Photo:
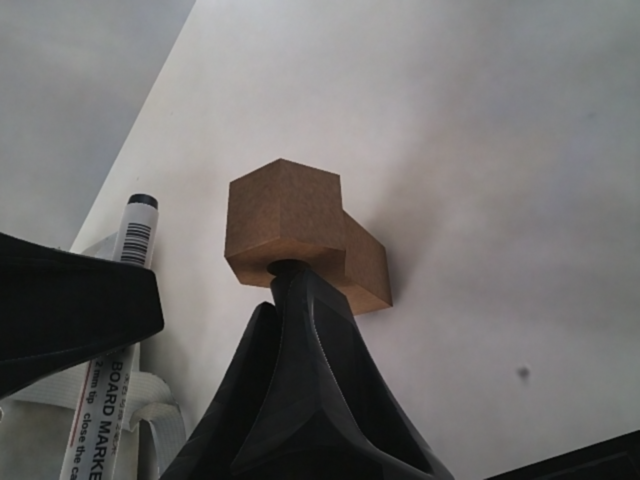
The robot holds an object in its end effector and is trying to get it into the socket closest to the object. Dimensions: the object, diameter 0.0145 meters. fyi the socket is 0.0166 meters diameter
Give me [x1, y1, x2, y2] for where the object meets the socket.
[240, 210, 340, 310]
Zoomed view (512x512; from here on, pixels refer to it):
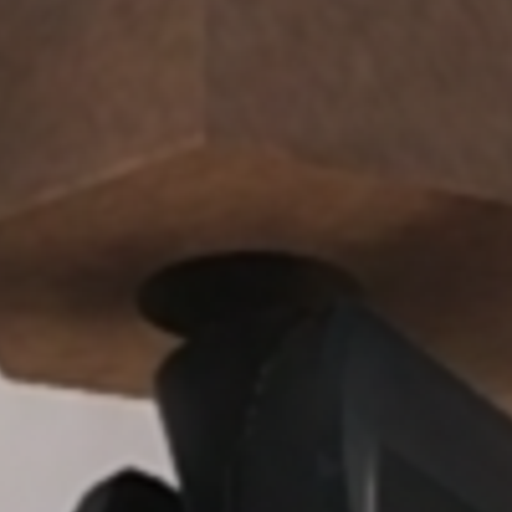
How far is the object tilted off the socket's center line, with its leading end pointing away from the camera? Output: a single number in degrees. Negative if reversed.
4
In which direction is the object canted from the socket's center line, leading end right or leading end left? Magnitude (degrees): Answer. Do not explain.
15° left
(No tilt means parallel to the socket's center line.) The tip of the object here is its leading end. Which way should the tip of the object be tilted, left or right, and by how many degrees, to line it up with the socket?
Right, 15 degrees
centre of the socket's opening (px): (251, 301)
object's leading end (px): (250, 359)
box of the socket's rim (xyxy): [134, 250, 365, 346]
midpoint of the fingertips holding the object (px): (302, 471)
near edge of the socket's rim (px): (250, 250)
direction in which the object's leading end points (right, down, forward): [-0.30, -0.82, 0.49]
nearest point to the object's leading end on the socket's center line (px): (251, 359)
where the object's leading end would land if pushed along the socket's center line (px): (249, 300)
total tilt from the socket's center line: 15°
